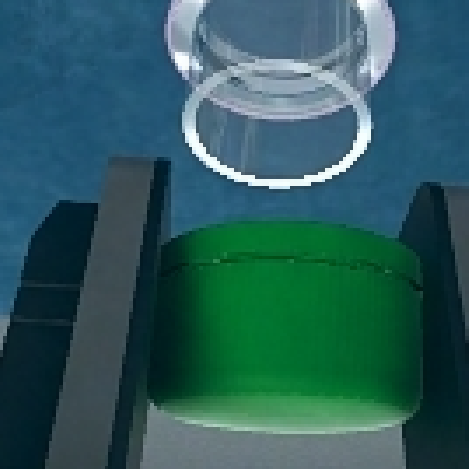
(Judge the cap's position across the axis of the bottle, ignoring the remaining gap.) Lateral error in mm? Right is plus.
2.1 mm
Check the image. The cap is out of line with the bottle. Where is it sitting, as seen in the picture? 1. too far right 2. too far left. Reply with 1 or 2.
1
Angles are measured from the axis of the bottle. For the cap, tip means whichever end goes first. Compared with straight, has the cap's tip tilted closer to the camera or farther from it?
Closer to the camera.
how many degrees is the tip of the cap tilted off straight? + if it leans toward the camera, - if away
+15°
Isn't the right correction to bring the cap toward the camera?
Yes
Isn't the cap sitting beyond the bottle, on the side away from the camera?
Yes
